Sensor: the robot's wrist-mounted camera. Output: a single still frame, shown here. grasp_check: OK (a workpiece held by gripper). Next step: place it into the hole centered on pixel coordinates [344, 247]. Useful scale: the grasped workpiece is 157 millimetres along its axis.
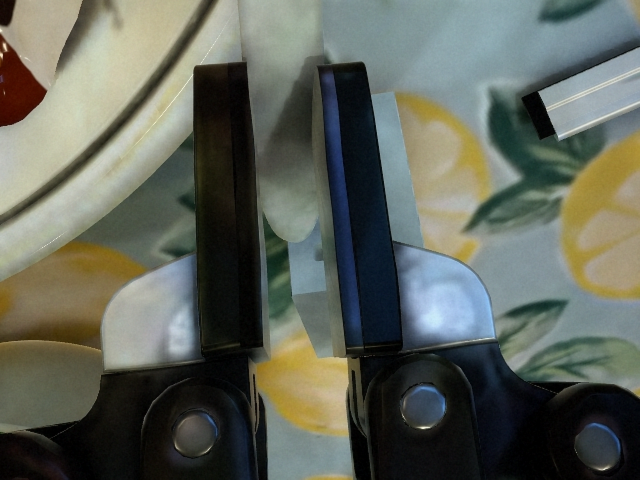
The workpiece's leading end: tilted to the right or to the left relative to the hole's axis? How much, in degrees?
Left, 5°

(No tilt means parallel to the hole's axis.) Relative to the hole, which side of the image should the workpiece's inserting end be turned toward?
Right

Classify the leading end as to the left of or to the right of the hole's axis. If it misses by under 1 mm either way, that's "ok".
Left

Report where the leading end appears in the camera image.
(297, 240)

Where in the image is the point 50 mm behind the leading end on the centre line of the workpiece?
(280, 81)

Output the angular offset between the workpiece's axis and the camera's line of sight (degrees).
27°

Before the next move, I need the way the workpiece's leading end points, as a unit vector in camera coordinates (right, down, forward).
[0.01, 0.45, 0.89]

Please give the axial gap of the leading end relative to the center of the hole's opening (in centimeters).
0.65 cm

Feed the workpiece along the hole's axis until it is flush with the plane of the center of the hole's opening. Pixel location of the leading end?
(301, 252)
